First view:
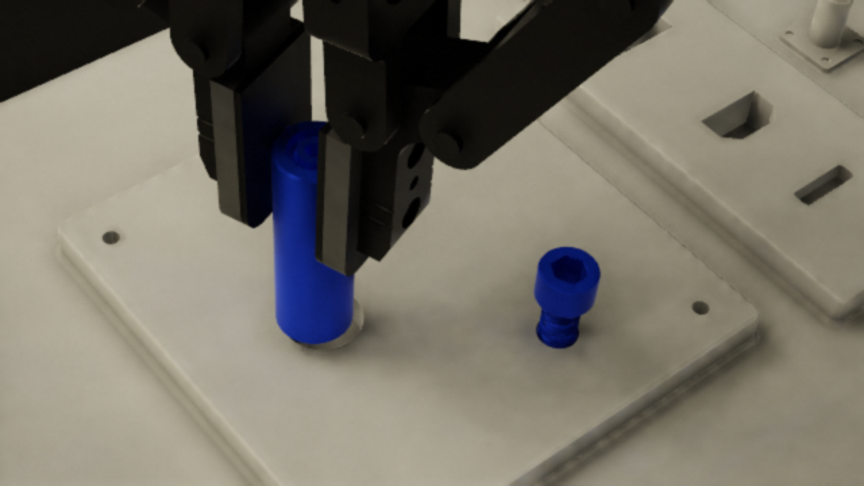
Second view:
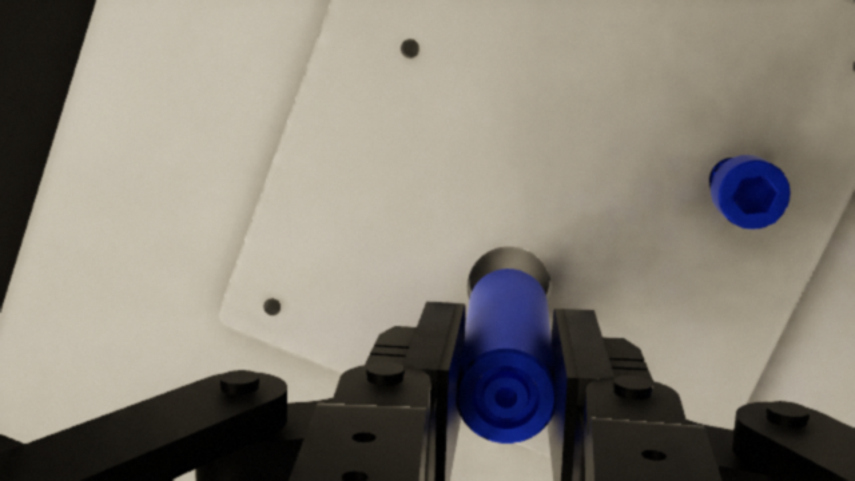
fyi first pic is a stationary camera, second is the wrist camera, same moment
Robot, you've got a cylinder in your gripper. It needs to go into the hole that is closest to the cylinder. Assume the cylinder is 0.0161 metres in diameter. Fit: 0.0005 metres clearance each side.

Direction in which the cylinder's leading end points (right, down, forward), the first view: [-0.05, 0.65, 0.76]
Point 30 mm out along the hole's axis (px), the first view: (324, 219)
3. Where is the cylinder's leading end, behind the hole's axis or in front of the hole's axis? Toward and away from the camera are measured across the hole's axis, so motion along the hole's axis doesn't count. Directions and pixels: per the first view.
In front
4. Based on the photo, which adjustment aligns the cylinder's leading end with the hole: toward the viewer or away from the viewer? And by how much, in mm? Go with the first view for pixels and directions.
2.5 mm away
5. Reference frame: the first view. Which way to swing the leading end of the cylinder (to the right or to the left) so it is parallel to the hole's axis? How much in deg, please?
0.7° left
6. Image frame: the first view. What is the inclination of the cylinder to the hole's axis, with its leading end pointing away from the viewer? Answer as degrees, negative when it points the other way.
1.2
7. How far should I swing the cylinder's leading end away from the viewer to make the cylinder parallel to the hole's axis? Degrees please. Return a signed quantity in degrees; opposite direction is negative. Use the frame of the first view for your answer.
-1.2
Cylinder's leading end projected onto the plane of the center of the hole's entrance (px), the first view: (314, 325)
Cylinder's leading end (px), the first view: (314, 314)
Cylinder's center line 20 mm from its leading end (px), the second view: (507, 337)
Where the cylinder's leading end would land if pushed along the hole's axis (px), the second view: (508, 301)
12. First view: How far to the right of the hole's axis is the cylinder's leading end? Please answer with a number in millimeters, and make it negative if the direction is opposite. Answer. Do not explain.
-1.6
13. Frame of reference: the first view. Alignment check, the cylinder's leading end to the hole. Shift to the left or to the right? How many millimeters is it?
1.6 mm right
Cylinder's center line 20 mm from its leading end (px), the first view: (314, 251)
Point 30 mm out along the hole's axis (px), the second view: (508, 330)
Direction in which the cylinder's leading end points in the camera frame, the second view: [0.08, -0.23, 0.97]
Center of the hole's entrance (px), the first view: (322, 316)
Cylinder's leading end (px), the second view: (508, 305)
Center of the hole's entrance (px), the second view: (509, 287)
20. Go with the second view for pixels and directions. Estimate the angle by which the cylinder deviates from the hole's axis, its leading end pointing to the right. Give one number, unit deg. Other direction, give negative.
0.0
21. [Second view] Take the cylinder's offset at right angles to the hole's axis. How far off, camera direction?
3.0 mm too far from the camera.
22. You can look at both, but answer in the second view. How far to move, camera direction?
3.0 mm toward the camera.
